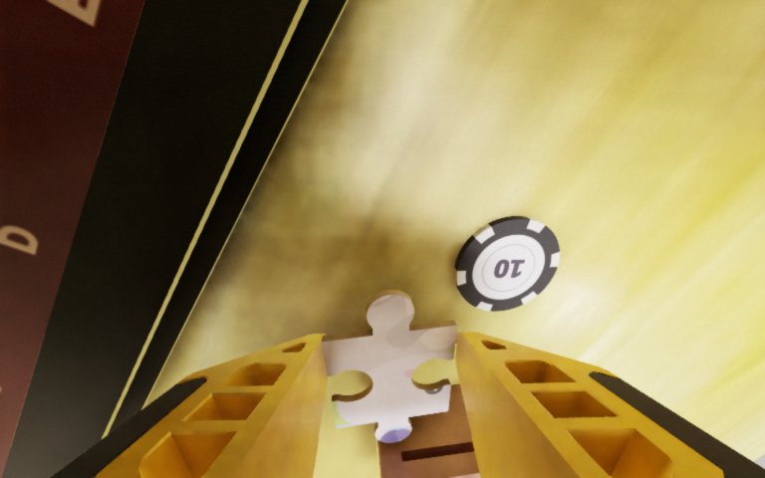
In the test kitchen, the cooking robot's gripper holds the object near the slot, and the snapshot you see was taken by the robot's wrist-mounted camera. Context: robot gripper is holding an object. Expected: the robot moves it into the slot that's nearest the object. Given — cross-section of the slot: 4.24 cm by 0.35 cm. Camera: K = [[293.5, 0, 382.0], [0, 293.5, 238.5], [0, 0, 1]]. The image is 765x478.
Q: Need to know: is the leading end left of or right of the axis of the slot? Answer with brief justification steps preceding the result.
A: Leading end at (393, 439), slot at (455, 448)
Gap along the axis ≈ 2.8 mm
Pushed straight in, it lands at (393, 443)
Its miss has a component of 63.2 px left
Scale that way ≈ 2.63 px/mm
Offset = 63.2 / 2.63 = 24.0 mm
Answer: left
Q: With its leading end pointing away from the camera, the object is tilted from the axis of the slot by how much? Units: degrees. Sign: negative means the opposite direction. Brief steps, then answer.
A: Leading end at (393, 439)
50 mm back along its center line: (390, 345)
If it were straight, that would be at (390, 342)
The difference has a component of 2.6 px toward the camera
At about 2.41 px/mm, that's 2.6 / 2.41 = 1.1 mm
Its back end leans asin(1.1 / 50) = 1° that way, so its leading end points away from the camera
Answer: 1
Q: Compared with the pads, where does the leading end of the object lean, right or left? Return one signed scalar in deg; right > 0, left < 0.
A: 1
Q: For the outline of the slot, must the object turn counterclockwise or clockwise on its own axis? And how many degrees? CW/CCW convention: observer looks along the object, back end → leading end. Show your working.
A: Across its leading end, its midline runs from (382, 441) to (404, 437)
Matched to the slot, that would run from (382, 440) to (404, 437)
So it's rolled about 1° counterclockwise
Answer: clockwise, 1°
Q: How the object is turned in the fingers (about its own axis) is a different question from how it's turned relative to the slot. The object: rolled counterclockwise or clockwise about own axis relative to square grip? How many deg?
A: counterclockwise, 7°
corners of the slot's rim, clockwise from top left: (400, 451), (506, 436), (510, 446), (402, 461)
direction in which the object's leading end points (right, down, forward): [0.03, 0.89, 0.45]
